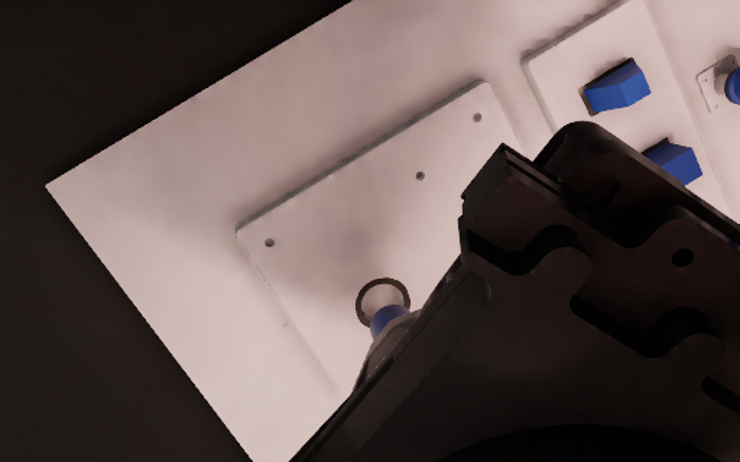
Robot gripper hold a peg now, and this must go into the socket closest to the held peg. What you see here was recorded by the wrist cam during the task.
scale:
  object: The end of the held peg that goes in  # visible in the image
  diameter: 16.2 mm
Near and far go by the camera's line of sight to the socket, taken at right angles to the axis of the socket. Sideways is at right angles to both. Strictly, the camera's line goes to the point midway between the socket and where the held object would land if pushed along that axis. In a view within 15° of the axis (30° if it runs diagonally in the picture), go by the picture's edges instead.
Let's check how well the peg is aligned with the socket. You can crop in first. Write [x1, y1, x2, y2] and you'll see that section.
[300, 200, 450, 350]
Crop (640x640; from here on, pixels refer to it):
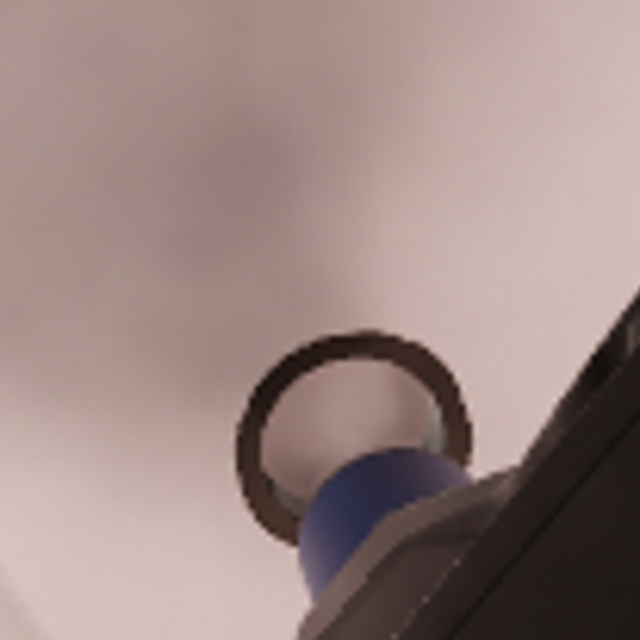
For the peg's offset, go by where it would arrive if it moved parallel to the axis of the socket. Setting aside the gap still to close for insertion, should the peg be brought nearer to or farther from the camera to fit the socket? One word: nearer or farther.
farther
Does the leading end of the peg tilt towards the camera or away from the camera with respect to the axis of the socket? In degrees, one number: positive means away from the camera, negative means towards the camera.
4.3
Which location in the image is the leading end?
(397, 543)
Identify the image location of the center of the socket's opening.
(353, 448)
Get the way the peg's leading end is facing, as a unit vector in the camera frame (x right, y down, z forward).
[-0.12, -0.18, 0.98]
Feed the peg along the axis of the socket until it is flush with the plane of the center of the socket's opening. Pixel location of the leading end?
(331, 408)
